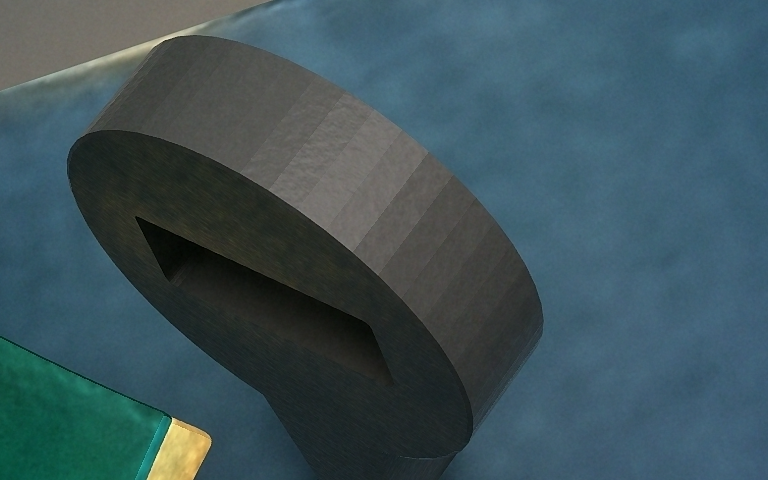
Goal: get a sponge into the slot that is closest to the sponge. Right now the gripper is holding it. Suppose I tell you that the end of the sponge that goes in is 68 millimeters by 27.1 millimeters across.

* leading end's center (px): [81, 372]
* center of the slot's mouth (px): [264, 302]
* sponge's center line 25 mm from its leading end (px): [33, 468]
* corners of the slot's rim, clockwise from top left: [133, 214], [370, 323], [398, 391], [167, 282]
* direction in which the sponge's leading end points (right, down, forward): [0.44, -0.89, 0.12]
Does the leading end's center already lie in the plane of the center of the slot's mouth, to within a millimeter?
no
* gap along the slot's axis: 32.3 mm
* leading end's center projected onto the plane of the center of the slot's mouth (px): [162, 270]
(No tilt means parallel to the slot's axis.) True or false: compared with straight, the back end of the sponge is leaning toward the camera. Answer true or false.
false
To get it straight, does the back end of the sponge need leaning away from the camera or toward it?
Toward the camera
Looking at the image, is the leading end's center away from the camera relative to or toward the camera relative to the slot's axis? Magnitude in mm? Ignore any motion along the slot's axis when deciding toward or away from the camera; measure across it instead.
away, 26.3 mm
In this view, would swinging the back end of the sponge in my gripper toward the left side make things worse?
No
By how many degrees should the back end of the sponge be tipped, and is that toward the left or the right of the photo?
11.4°, toward the left.
